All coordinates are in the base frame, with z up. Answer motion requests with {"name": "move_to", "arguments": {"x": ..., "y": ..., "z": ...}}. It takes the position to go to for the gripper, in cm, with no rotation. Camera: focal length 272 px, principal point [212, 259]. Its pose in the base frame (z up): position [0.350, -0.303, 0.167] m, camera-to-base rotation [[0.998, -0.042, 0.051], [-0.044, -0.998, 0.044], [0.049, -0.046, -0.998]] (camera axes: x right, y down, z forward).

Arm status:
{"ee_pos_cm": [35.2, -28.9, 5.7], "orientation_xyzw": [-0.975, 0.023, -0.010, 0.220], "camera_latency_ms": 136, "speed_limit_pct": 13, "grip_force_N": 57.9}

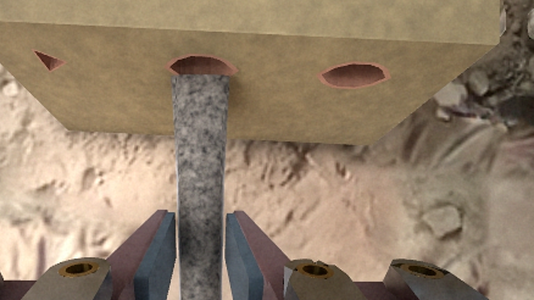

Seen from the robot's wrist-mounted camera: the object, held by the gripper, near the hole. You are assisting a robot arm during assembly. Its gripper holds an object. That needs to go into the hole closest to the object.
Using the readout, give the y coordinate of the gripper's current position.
-28.9 cm

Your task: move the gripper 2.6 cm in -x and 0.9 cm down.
{"name": "move_to", "arguments": {"x": 32.6, "y": -28.9, "z": 4.8}}
